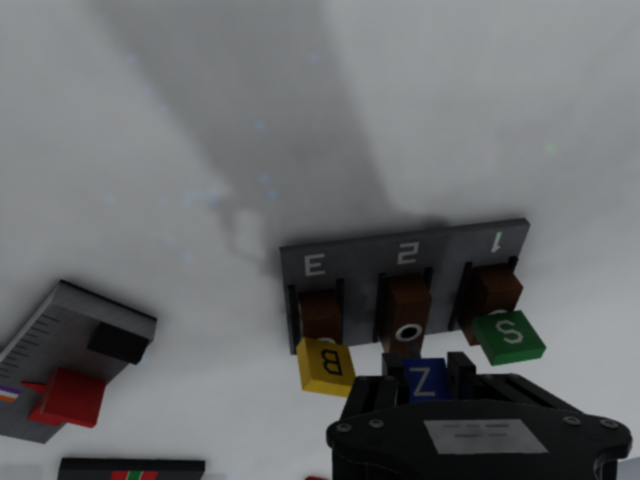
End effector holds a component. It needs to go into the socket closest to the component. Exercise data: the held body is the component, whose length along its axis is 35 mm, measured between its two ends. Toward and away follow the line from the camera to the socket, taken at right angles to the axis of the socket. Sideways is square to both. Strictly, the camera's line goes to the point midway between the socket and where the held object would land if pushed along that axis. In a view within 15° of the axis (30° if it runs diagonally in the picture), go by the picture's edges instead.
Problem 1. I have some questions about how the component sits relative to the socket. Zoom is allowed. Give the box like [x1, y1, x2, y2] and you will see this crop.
[370, 310, 470, 410]
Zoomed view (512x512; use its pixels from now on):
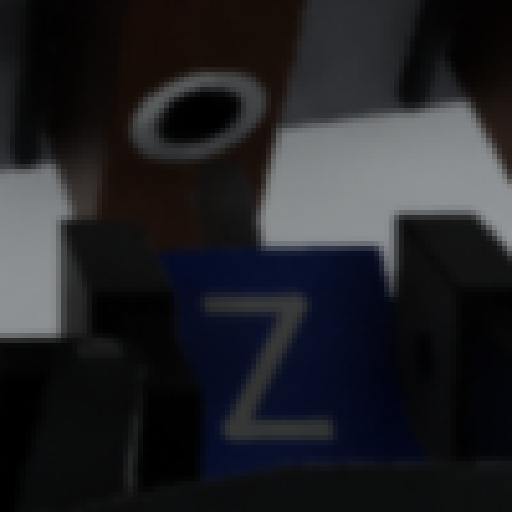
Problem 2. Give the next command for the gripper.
Swing the component's rear end 10° to the right, pivoting on its leading end. Move the component 2.1 mm toward the viewer. Then push it straight in.
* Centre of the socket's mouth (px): (198, 116)
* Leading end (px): (216, 168)
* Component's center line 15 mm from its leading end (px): (243, 308)
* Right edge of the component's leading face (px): (242, 163)
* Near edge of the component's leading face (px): (211, 155)
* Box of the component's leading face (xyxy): [190, 154, 243, 182]
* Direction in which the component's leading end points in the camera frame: [-0.01, -0.71, 0.71]
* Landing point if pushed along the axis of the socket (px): (200, 128)
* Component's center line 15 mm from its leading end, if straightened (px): (269, 298)
